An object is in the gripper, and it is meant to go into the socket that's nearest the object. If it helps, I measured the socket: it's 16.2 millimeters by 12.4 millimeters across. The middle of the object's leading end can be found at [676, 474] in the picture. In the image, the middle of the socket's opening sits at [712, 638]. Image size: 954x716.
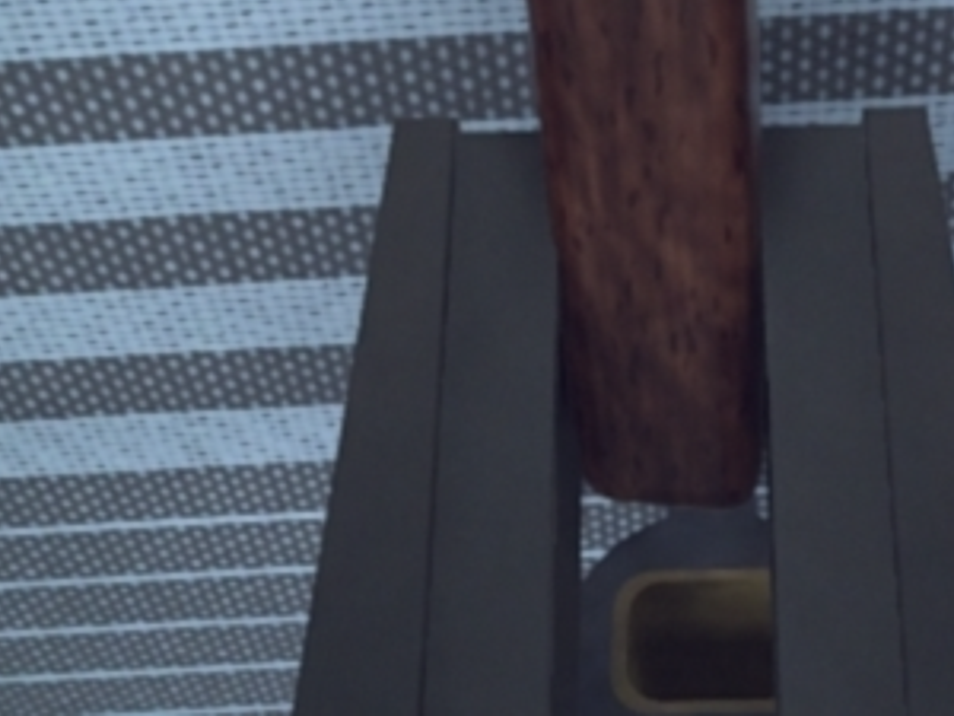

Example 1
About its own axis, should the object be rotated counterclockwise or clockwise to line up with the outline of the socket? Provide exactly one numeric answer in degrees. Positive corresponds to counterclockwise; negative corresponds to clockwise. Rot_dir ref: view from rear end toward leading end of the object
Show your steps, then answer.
Across its leading end, its midline runs from [595, 467] to [758, 480]
Matched to the socket, that would run from [594, 476] to [758, 472]
So it's rolled about 8° clockwise
So: 8
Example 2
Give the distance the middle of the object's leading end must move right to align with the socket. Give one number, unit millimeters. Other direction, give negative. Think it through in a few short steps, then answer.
Leading end at [676, 474], socket at [712, 638]
Gap along the axis ≈ 26.1 mm
Pushed straight in, it lands at [689, 638]
Its miss has a component of 23.0 px left
Scale that way ≈ 10.59 px/mm
Offset = 23.0 / 10.59 = 2.2 mm
So: 2.2
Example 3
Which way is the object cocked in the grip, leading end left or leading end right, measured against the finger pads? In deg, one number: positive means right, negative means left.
0
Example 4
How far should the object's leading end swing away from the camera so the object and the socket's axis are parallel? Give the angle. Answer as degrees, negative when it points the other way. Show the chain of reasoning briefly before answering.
Leading end at [676, 474]
30 mm back along its center line: [657, 196]
If it were straight, that would be at [654, 220]
The difference has a component of 24.8 px away from the camera
At about 9.98 px/mm, that's 24.8 / 9.98 = 2.5 mm
Its rear end leans asin(2.5 / 30) = 5° that way, so its leading end points toward the camera
So: 5
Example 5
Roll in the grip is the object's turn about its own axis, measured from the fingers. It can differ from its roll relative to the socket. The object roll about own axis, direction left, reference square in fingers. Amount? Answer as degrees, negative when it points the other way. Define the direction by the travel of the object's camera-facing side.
8
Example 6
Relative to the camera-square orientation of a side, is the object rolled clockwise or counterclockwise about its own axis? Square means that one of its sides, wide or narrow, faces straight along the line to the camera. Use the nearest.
Clockwise
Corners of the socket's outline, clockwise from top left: [629, 581], [795, 577], [802, 699], [624, 703]
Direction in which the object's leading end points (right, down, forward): [0.04, 0.81, 0.59]
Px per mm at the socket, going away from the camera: 9.8
